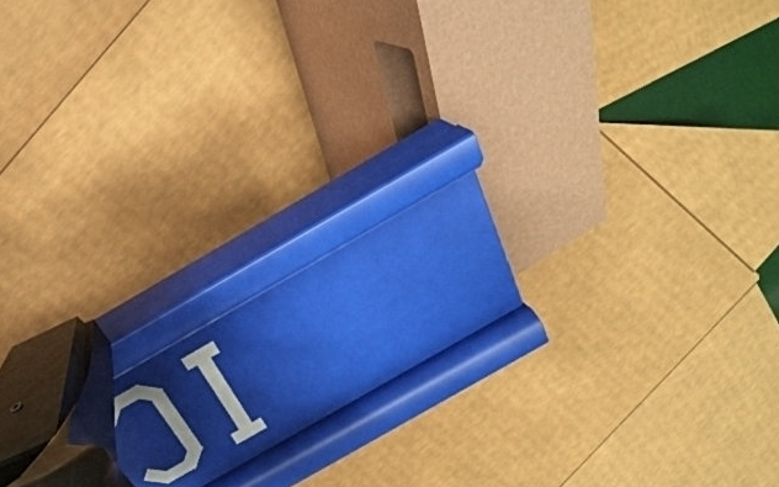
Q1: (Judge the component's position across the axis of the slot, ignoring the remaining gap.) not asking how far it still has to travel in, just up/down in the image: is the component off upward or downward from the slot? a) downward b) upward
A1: a

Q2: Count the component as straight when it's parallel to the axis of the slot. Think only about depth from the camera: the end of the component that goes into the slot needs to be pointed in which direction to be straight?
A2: Away from the camera

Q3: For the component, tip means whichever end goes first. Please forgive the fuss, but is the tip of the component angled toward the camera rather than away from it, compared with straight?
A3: Yes

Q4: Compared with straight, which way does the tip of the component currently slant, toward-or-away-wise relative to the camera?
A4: Toward the camera

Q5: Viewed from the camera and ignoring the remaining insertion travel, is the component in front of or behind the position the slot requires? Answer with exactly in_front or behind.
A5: in_front
